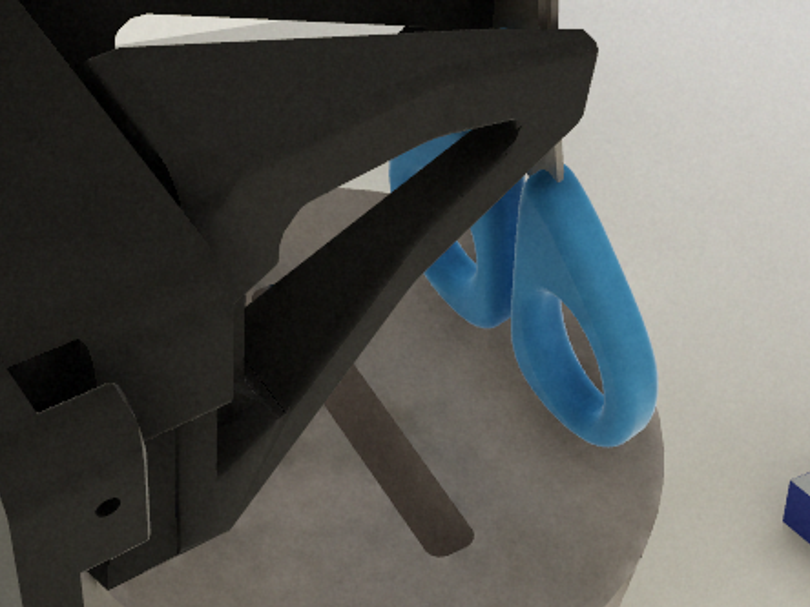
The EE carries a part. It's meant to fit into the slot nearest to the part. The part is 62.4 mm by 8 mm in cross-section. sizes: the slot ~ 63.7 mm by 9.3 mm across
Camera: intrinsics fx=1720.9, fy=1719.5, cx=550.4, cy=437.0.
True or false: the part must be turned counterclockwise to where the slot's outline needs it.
False
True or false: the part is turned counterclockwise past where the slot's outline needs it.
True
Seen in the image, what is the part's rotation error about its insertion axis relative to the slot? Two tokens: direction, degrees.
anticlockwise 6.1
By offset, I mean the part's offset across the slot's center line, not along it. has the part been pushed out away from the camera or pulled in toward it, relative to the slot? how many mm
pushed out away from the camera, 11 mm
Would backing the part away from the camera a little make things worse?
Yes
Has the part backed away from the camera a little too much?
Yes
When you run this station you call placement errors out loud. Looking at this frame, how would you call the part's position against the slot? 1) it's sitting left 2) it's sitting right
2
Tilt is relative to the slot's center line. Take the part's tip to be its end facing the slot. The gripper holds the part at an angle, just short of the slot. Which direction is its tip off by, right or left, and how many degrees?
Right, 8.6 degrees
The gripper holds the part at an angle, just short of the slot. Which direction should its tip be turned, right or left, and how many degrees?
Left, 8.6 degrees
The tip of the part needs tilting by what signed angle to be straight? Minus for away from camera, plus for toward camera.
+8.2°
